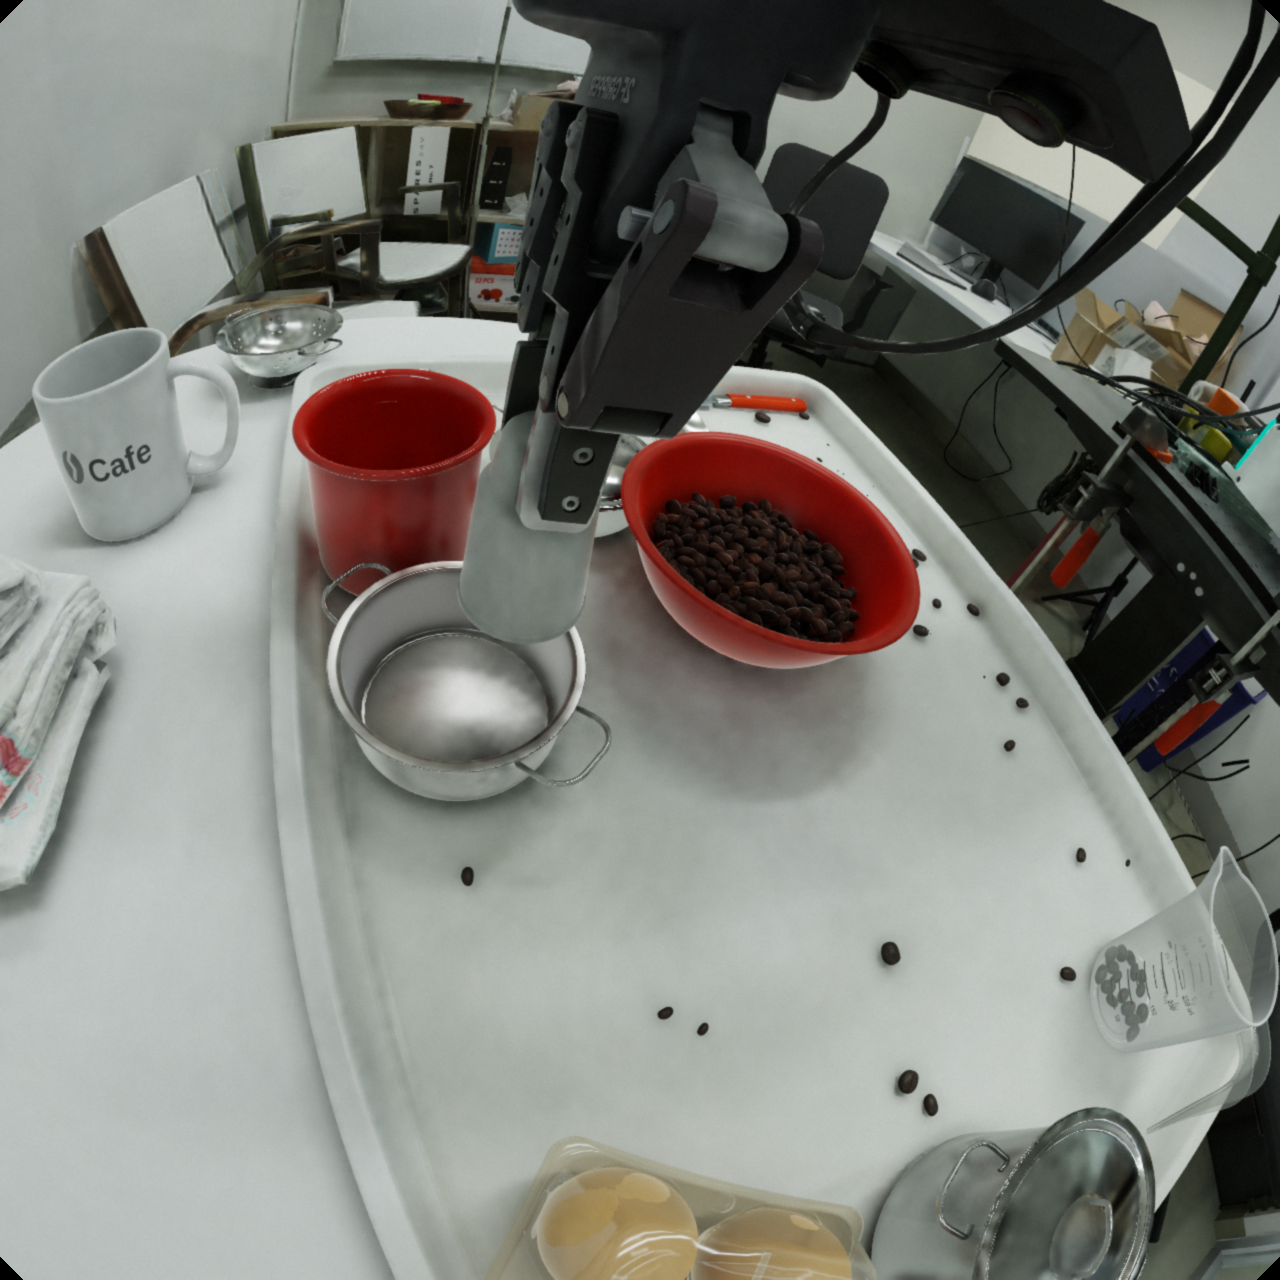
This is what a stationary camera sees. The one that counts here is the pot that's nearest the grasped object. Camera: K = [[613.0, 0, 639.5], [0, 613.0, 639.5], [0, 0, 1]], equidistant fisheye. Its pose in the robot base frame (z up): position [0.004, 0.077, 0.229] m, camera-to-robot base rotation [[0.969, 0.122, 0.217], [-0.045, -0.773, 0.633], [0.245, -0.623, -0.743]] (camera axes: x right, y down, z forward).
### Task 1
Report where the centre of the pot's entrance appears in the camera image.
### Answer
[456, 652]
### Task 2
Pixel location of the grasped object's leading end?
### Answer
[521, 594]
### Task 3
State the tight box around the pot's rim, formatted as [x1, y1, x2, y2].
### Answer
[336, 567, 575, 760]
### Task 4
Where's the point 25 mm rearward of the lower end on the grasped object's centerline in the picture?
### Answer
[529, 544]
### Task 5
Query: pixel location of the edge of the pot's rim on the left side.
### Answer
[339, 642]
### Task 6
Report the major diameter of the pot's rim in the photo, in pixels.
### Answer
239 px
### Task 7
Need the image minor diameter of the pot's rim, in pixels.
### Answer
192 px
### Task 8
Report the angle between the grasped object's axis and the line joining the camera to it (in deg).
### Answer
43°
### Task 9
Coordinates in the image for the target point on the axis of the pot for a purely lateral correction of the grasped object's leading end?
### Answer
[456, 618]
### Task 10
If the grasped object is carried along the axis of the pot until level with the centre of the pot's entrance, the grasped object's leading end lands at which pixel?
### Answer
[516, 628]
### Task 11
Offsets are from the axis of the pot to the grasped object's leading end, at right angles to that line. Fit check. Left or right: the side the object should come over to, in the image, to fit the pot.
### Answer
Left
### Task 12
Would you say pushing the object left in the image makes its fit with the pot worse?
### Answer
No
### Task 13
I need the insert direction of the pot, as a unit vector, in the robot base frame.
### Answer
[0.00, 0.00, -1.00]
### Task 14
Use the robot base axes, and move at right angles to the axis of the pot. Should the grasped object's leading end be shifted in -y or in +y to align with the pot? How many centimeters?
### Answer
-y, 1.5 cm
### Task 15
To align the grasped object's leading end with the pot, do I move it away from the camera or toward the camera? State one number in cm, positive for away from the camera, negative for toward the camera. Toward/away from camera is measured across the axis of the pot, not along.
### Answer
-1.4
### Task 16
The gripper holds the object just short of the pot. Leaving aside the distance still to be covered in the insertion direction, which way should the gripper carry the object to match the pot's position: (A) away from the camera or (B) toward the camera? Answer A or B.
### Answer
B
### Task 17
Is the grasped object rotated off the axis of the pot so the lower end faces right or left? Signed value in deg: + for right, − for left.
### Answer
0
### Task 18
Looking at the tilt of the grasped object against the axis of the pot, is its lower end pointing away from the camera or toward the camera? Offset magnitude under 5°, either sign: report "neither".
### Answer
neither
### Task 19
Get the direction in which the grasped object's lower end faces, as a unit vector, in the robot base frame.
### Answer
[-0.01, 0.00, -1.00]
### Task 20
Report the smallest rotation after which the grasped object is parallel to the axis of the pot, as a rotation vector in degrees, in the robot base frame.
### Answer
[0, 0, 0]
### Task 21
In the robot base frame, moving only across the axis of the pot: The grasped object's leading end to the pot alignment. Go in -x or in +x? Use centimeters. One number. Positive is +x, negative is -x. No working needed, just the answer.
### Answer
-2.2
